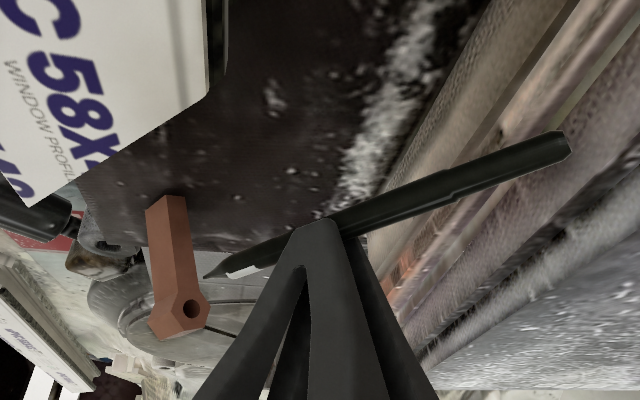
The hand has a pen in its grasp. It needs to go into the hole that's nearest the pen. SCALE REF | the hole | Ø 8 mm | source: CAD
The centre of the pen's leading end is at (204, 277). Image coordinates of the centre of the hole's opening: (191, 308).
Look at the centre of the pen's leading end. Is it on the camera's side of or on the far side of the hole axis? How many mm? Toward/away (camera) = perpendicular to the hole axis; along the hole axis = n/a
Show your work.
Leading end at (204, 277), hole at (191, 308)
Gap along the axis ≈ 19.5 mm
Pushed straight in, it lands at (178, 290)
Its miss has a component of 4.4 px towards the camera
Scale that way ≈ 2.14 px/mm
Offset = 4.4 / 2.14 = 2.1 mm
Answer: 2.1 mm to the camera's side
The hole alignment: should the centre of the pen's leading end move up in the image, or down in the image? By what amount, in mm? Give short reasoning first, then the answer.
Leading end at (204, 277), hole at (191, 308)
Gap along the axis ≈ 19.5 mm
Pushed straight in, it lands at (178, 290)
Its miss has a component of 22.0 px up in the image
Scale that way ≈ 2.36 px/mm
Offset = 22.0 / 2.36 = 9.3 mm
Answer: 9.3 mm down
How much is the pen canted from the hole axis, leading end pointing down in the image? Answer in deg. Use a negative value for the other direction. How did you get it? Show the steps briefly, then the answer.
Leading end at (204, 277)
50 mm back along its center line: (294, 243)
If it were straight, that would be at (290, 233)
The difference has a component of 10.9 px down in the image
At about 3.09 px/mm, that's 10.9 / 3.09 = 3.5 mm
Its rear end leans asin(3.5 / 50) = 4° that way, so its leading end points up in the image
Answer: -4
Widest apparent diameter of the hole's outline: 19 px
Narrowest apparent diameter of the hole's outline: 17 px
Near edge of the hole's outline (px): (183, 312)
